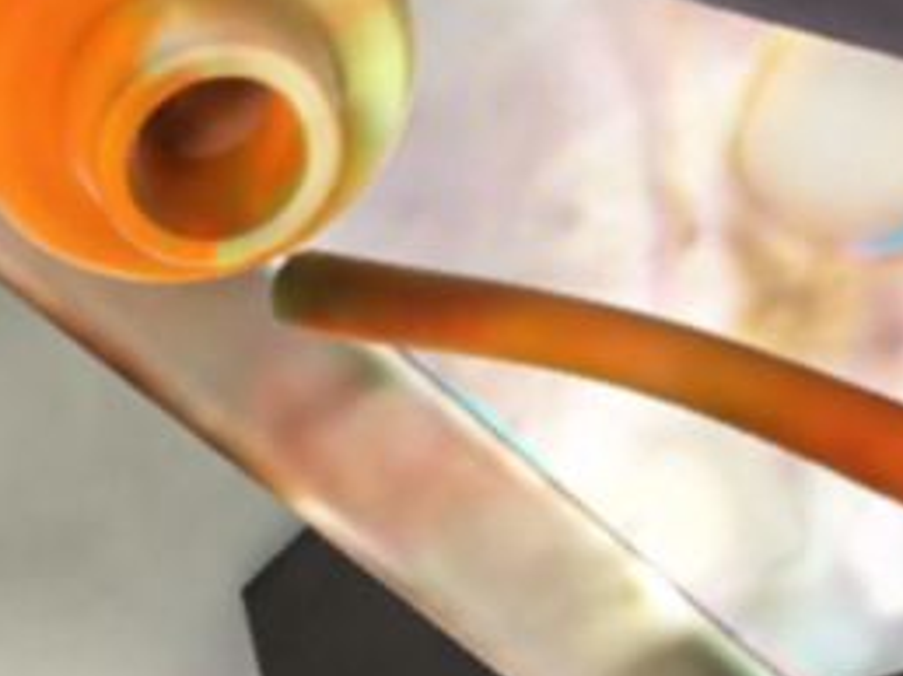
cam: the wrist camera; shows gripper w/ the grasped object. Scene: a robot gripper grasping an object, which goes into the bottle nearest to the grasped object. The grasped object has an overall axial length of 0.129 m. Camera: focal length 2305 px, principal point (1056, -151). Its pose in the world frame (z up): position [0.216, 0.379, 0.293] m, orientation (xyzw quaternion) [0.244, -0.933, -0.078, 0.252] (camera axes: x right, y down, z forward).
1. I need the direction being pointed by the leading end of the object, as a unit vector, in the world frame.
[0.31, 0.36, -0.88]

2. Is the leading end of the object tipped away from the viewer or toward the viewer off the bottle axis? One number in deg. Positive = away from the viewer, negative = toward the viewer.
+3

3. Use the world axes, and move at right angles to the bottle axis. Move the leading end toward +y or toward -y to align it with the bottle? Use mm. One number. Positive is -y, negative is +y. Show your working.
Move to the right ≈ -2.8 mm, along [-0.73, -0.69, 0.00]
Move away from the viewer ≈ -8.5 mm, along [-0.69, 0.73, 0.00]
y: -2.8 × -0.69 + -8.5 × 0.73 = -4.3 mm
Answer: +4.3

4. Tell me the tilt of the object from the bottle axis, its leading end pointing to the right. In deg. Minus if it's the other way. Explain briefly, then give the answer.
Leading end at (301, 288)
50 mm back along its center line: (723, 412)
If it were straight, that would be at (418, 625)
The difference has a component of 362.2 px to the right
At about 15.53 px/mm, that's 362.2 / 15.53 = 23.3 mm
Its rear end leans asin(23.3 / 50) = 28° that way, so its leading end points to the left
Answer: -28

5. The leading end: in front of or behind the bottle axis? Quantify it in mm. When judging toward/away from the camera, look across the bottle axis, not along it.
Behind, 8.5 mm

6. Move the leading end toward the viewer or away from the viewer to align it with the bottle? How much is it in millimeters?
Toward, 8.5 mm
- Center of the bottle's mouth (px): (220, 157)
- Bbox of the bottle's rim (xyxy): [130, 76, 307, 237]
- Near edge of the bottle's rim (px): (195, 81)
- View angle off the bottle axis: 24°
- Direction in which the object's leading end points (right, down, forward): [-0.79, -0.06, 0.61]
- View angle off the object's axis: 36°
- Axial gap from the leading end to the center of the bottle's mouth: 11.7 mm
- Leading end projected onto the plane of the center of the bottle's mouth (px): (281, 230)
